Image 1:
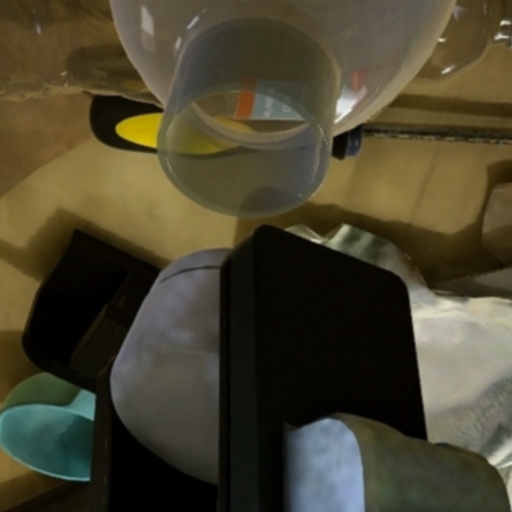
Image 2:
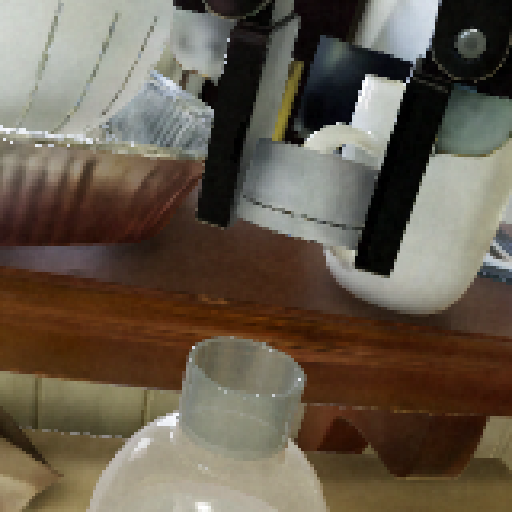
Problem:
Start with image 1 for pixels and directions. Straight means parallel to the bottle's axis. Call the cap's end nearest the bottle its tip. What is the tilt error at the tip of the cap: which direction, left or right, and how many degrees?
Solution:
Right, 9°
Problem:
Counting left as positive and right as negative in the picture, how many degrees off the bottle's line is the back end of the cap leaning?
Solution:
9°
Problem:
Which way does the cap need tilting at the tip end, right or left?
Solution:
Left
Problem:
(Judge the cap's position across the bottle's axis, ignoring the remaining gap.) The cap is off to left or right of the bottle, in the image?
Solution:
Right
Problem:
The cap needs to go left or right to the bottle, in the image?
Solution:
Left
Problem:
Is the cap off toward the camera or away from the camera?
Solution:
toward the camera
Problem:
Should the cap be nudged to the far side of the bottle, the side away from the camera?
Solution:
Yes
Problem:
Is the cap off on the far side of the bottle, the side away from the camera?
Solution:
No
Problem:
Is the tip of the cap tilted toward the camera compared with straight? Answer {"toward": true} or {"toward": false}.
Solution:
{"toward": false}
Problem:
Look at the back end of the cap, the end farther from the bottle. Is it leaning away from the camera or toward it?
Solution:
Toward it
